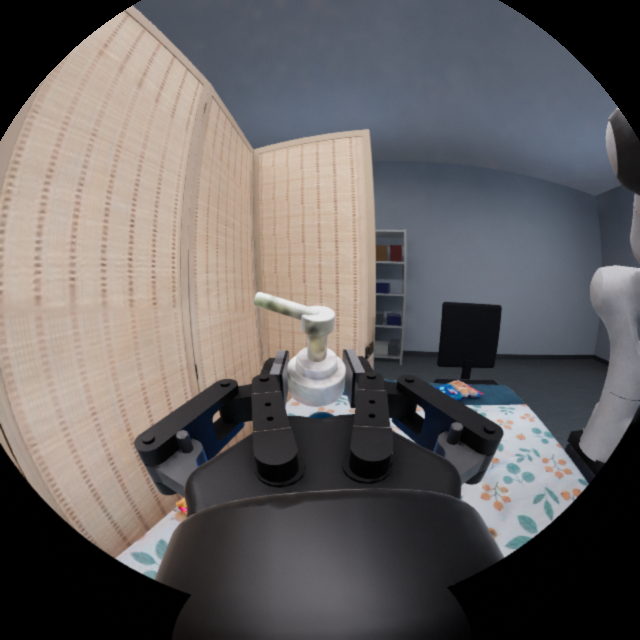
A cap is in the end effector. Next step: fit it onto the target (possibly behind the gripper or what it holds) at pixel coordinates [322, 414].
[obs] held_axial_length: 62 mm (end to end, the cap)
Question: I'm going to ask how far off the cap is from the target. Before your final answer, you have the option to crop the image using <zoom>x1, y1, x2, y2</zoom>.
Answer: <zoom>250, 310, 400, 460</zoom>
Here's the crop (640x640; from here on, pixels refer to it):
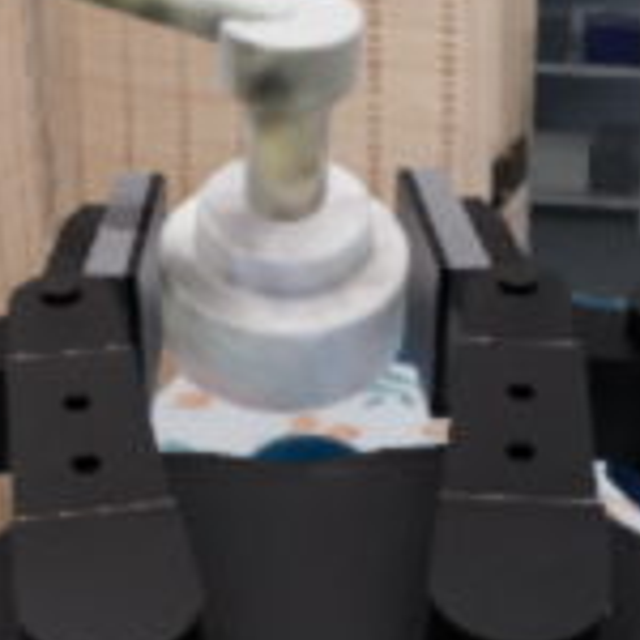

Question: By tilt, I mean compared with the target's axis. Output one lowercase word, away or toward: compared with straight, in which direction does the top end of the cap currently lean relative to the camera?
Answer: toward

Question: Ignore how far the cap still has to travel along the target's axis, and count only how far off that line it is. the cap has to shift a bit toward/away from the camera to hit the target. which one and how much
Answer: toward, 2.6 mm

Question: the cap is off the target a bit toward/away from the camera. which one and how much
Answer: away, 2.6 mm
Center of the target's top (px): x=308, y=447
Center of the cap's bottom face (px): x=281, y=327
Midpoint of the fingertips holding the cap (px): x=282, y=245
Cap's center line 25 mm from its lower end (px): x=285, y=195
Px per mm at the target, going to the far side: 3.2
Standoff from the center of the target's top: 19.4 mm
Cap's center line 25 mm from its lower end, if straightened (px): x=281, y=167
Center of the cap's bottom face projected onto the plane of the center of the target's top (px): x=281, y=438
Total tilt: 20°
